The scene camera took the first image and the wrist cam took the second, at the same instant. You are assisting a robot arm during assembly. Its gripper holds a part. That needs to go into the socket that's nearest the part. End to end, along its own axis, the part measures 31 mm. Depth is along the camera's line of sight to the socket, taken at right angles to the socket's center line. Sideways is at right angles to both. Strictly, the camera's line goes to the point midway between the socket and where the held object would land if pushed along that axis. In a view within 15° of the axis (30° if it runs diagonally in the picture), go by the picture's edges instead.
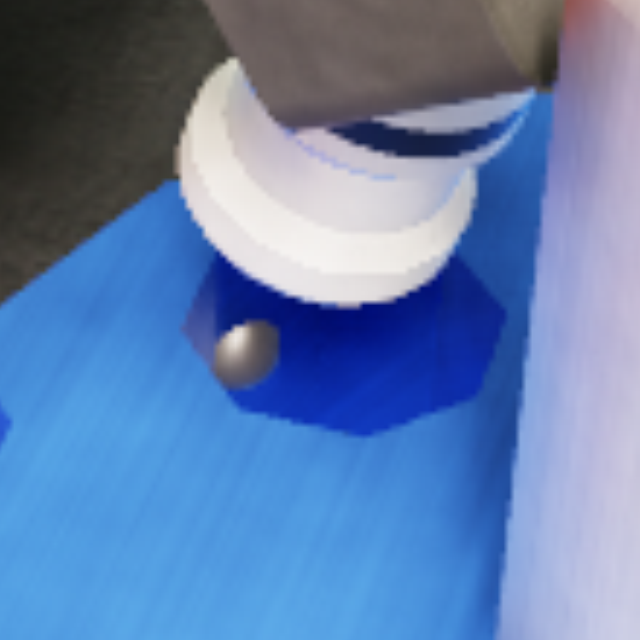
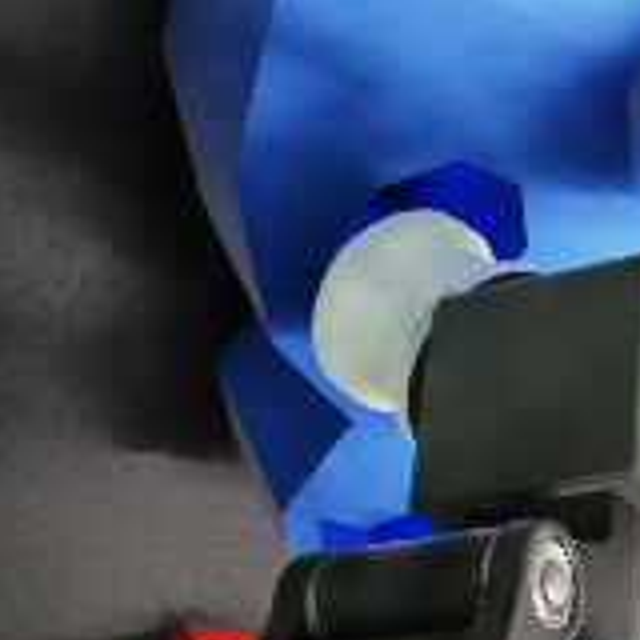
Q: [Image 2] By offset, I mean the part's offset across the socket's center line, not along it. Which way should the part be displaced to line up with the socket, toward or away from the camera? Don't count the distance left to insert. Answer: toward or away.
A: away

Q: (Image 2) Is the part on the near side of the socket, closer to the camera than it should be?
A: Yes

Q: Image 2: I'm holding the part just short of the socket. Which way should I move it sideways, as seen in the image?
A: Right.

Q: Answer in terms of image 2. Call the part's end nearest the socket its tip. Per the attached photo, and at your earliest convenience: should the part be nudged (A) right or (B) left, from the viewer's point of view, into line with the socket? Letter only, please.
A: A

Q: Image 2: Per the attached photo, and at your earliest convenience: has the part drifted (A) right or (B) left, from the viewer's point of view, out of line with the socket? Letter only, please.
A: B

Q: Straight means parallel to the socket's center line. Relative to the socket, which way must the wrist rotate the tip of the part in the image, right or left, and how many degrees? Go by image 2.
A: Right, 17 degrees

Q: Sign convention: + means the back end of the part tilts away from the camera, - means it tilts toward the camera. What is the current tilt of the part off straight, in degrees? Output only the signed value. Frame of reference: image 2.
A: -4

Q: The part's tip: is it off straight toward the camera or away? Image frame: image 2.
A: Away, by 4°.

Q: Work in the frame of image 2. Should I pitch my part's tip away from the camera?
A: No.
